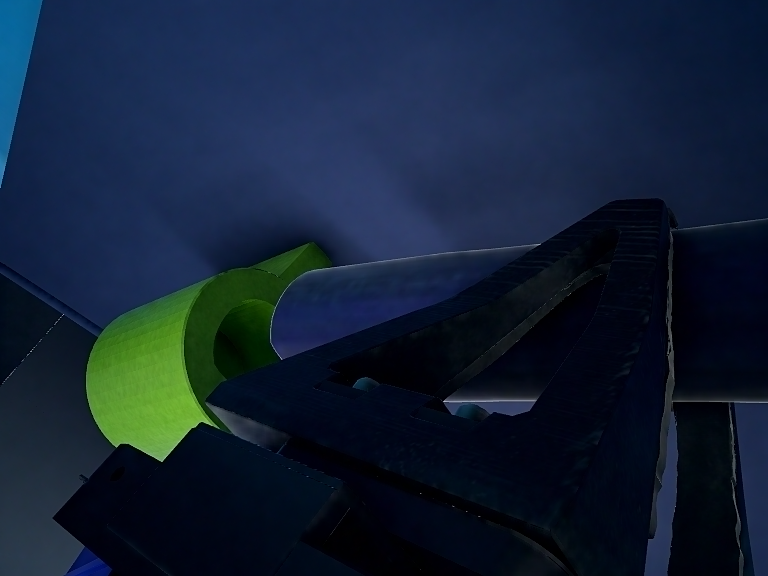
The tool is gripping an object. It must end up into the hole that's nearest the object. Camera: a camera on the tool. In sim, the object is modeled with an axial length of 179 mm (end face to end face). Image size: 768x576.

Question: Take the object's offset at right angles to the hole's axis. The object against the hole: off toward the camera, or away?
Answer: toward the camera

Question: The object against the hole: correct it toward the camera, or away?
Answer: away

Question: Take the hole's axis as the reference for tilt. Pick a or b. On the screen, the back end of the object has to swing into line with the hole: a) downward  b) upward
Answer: b

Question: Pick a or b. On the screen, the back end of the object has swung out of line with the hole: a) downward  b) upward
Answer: a

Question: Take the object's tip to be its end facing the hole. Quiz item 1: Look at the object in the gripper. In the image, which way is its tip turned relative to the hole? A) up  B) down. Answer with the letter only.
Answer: A
